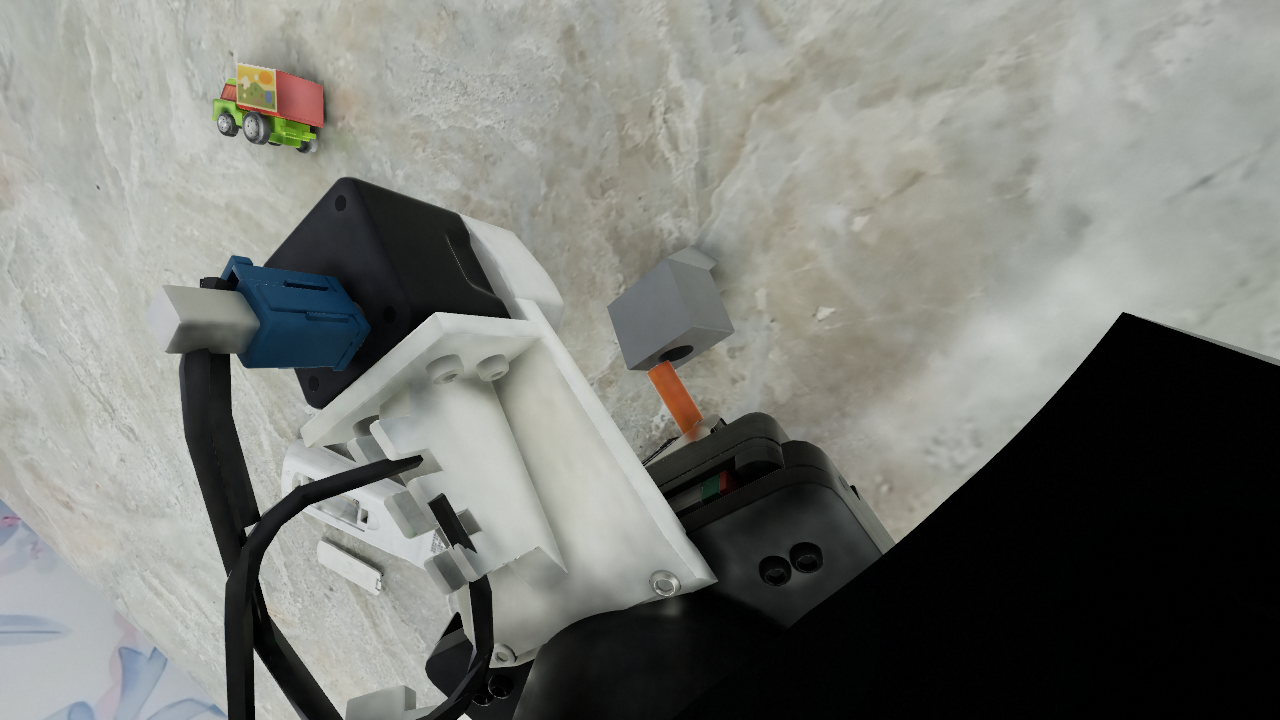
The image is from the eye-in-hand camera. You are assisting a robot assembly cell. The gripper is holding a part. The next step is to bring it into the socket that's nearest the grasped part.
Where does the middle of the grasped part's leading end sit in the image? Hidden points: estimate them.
[656, 365]
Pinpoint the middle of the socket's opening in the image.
[675, 354]
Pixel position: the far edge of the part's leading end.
[656, 366]
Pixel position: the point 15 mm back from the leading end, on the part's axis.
[676, 398]
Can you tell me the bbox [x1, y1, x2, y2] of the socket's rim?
[657, 345, 693, 362]
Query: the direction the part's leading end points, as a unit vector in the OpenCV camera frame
[-0.51, -0.85, 0.10]
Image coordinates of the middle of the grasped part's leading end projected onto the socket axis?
[679, 363]
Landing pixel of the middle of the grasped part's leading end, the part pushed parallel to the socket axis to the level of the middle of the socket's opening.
[653, 356]
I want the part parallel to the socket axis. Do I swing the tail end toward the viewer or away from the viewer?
toward
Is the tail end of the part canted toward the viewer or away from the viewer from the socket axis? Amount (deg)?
away, 14°
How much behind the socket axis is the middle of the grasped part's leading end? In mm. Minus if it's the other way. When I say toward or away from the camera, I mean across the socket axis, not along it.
-6.8
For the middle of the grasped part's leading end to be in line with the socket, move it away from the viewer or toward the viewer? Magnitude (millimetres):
away, 6.8 mm
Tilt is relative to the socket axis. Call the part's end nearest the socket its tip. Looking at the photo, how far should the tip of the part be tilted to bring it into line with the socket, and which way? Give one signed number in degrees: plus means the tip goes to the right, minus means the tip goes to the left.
11°
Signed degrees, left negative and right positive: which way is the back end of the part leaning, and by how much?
+11°
